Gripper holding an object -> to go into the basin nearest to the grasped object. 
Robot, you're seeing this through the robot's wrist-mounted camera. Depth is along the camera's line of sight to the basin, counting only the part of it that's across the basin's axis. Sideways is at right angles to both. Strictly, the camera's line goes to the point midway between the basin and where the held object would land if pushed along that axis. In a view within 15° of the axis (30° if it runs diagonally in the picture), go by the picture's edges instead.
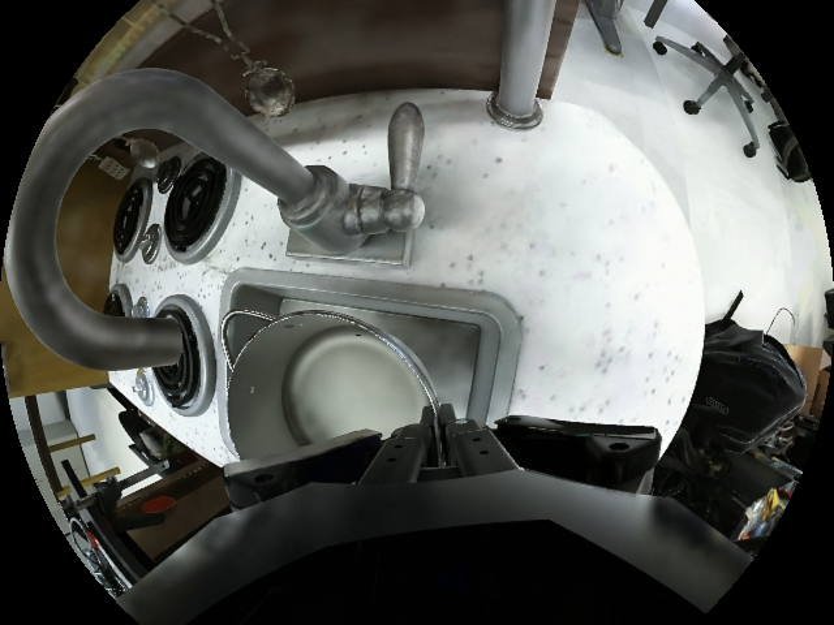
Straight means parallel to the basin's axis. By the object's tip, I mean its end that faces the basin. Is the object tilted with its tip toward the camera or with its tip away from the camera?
It's tilted 3.5° with its tip away from the camera.
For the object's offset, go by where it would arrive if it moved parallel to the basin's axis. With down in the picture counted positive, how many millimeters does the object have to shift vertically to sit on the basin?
-14.2 mm
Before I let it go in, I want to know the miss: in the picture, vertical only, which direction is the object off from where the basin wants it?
Down
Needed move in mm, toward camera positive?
-17.7 mm
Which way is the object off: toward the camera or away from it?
Toward the camera, 17.7 mm.
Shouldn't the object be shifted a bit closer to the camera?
No
